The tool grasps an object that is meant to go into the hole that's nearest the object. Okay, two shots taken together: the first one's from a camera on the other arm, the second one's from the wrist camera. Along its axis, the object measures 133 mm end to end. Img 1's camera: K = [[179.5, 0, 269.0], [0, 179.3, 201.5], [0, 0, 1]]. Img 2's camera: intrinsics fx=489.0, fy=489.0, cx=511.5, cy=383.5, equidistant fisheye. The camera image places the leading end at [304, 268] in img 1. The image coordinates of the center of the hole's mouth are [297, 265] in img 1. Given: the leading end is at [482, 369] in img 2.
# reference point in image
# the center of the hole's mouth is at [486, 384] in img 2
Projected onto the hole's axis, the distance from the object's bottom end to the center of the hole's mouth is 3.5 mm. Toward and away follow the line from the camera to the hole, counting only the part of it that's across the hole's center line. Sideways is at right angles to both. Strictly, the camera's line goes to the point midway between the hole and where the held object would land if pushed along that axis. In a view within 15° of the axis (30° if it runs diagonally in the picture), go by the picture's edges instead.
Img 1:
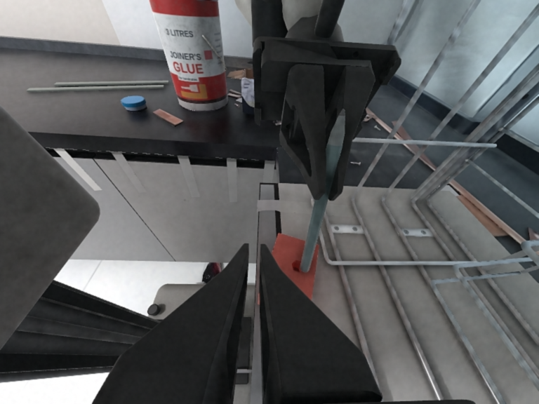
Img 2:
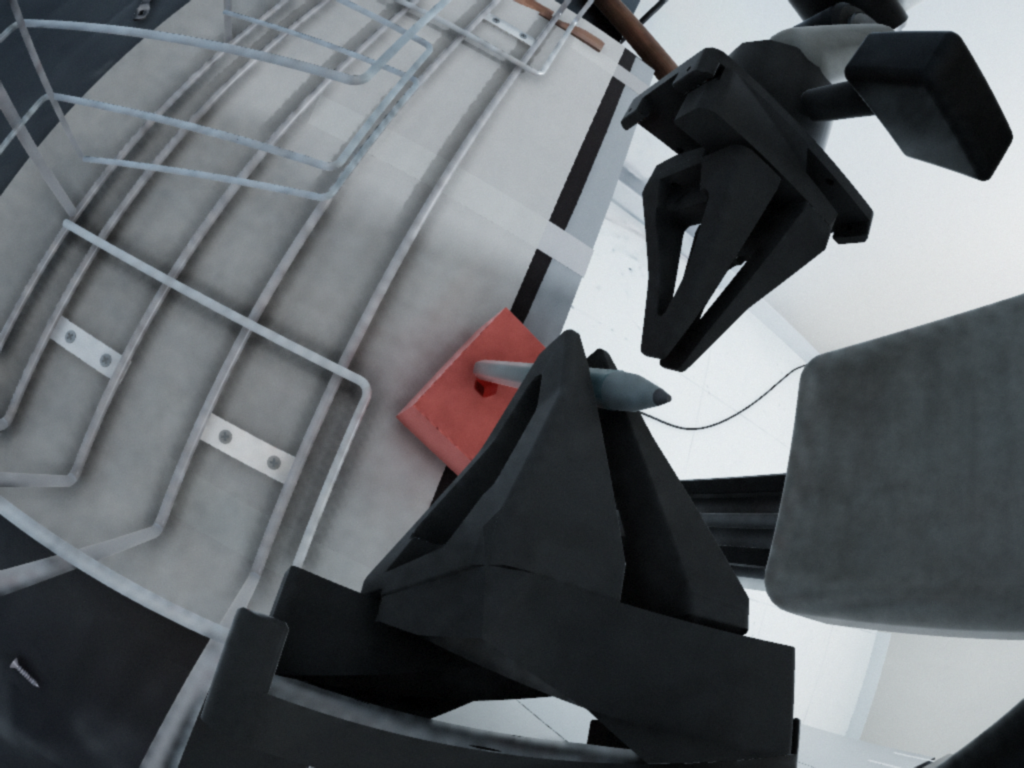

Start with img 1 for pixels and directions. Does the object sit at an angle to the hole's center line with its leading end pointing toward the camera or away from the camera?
Toward
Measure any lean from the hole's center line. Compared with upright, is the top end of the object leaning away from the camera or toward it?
away
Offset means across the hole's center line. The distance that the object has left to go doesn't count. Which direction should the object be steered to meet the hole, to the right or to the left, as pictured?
It should be steered to the left.
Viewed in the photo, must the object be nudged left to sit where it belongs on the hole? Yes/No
Yes
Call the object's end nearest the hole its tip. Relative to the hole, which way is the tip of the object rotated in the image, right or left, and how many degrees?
Right, 9 degrees
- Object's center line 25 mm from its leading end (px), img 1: [309, 250]
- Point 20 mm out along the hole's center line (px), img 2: [504, 375]
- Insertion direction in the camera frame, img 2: [-0.41, 0.19, 0.89]
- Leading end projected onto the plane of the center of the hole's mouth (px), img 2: [479, 371]
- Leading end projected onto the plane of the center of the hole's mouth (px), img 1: [303, 270]
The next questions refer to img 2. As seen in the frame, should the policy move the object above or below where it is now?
Below
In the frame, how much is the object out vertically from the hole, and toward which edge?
6.6 mm, toward the top edge
